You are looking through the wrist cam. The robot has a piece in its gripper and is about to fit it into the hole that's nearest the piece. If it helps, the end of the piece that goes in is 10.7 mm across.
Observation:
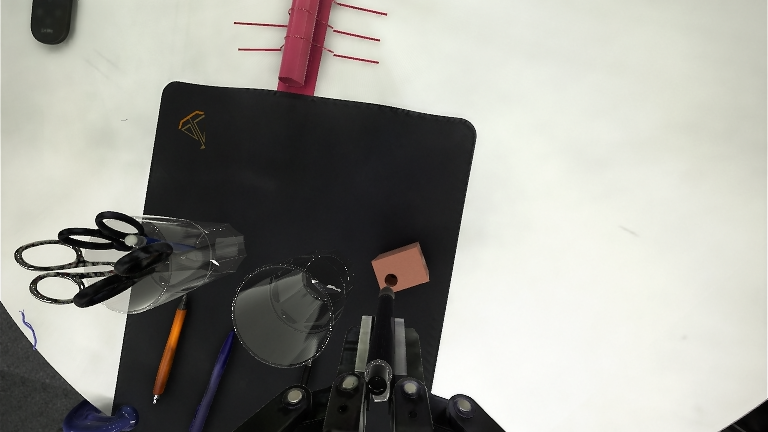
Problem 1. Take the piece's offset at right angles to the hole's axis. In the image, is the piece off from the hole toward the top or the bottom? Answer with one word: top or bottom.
top
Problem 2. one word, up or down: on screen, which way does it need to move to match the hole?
down
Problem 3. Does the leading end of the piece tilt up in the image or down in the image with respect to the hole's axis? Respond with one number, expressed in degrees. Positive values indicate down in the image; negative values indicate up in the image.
-1
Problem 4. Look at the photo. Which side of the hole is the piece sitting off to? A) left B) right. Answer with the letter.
B
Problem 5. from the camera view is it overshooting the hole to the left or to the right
to the right
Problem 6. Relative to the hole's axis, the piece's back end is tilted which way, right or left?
Right
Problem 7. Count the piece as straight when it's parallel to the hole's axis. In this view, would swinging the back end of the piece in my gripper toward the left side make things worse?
No
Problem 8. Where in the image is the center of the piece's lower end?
[387, 287]
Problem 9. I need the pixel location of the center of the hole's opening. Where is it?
[391, 280]
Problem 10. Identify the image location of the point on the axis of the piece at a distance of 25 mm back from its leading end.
[386, 296]
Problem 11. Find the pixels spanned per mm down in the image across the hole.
1.1
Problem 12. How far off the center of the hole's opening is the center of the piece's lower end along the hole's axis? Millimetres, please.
Can't tell exactly when looking along the axis: roughly 22 to 52 mm. A look from the side would settle it.
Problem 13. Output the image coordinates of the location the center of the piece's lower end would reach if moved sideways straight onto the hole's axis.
[384, 292]
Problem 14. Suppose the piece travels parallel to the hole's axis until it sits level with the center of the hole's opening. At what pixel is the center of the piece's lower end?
[393, 275]
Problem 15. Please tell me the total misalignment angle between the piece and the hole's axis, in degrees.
5 deg
